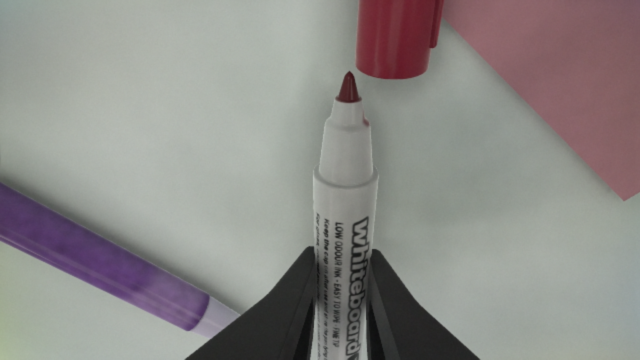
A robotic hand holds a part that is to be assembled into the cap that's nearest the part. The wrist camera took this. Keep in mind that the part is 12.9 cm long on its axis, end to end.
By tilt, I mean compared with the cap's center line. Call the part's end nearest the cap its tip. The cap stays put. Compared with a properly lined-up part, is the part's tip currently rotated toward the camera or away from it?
The tip is rotated 6° away from the camera.
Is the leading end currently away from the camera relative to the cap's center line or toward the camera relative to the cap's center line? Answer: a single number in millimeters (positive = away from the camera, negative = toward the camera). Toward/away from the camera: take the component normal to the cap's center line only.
-2.1
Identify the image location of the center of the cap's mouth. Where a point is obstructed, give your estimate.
(391, 65)
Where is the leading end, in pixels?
(349, 70)
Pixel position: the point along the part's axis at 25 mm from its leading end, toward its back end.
(345, 171)
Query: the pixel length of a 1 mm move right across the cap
4.7
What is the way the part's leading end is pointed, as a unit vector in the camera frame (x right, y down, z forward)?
[0.00, -0.85, -0.53]
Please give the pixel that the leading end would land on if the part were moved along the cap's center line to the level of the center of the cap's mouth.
(349, 67)
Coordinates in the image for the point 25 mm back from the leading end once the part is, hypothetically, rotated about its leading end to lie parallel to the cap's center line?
(346, 165)
